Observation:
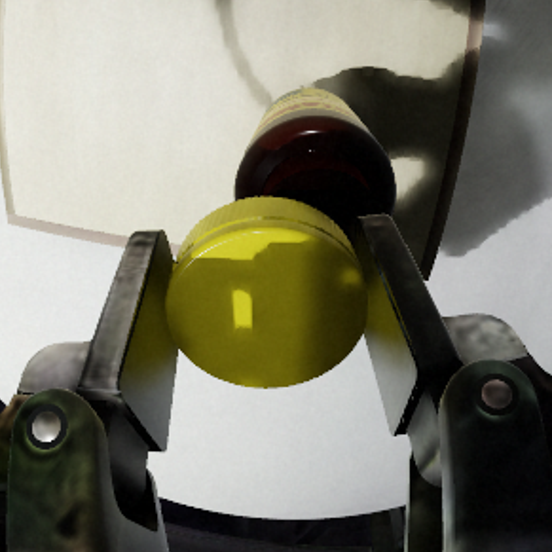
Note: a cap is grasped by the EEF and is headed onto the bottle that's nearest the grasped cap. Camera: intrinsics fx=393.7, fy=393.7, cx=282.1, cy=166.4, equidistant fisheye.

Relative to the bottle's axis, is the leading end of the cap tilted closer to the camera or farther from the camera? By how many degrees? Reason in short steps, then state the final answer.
Leading end at [266, 281]
10 mm back along its center line: [267, 308]
If it were straight, that would be at [262, 309]
The difference has a component of 0.8 px closer to the camera
At about 3.96 px/mm, that's 0.8 / 3.96 = 0.2 mm
Its back end leans asin(0.2 / 10) = 1° that way, so its leading end points farther from the camera
Answer: 1° farther

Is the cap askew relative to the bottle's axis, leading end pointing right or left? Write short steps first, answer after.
Leading end at [266, 281]
10 mm back along its center line: [267, 308]
If it were straight, that would be at [262, 309]
The difference has a component of 4.8 px right
At about 5.11 px/mm, that's 4.8 / 5.11 = 0.9 mm
Its back end leans asin(0.9 / 10) = 5° that way, so its leading end points left
Answer: Left

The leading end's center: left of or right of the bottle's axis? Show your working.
Leading end at [266, 281], bottle at [319, 227]
Gap along the axis ≈ 19.5 mm
Pushed straight on, it lands at [271, 240]
Its miss has a component of 47.3 px left
Scale that way ≈ 3.86 px/mm
Offset = 47.3 / 3.86 = 12.3 mm
Answer: Left

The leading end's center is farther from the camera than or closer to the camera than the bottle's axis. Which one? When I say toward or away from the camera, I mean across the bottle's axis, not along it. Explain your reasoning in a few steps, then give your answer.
Leading end at [266, 281], bottle at [319, 227]
Gap along the axis ≈ 19.5 mm
Pushed straight on, it lands at [271, 240]
Its miss has a component of 13.4 px farther from the camera
Scale that way ≈ 3.43 px/mm
Offset = 13.4 / 3.43 = 3.9 mm
Answer: Farther

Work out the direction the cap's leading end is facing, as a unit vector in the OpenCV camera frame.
[-0.06, -0.27, 0.96]

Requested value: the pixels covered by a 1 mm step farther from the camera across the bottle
3.5
